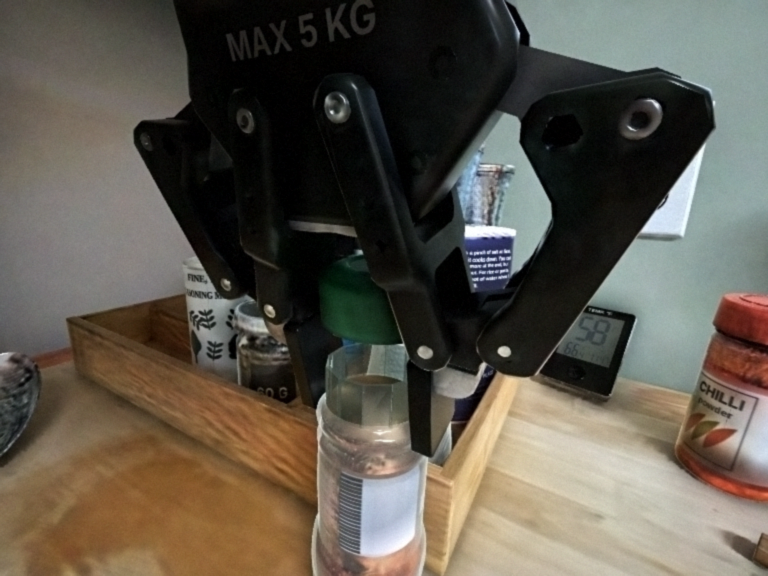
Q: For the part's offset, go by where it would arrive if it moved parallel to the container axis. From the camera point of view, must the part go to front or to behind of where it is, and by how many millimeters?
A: To front, 2.6 mm

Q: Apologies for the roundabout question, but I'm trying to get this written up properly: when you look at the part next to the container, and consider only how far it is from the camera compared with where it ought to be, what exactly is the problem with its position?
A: It's too far from the camera

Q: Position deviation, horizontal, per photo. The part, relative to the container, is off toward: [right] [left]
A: Right

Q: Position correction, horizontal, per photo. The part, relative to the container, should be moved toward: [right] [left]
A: Left

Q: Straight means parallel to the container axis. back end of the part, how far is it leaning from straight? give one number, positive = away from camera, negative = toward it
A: -5°
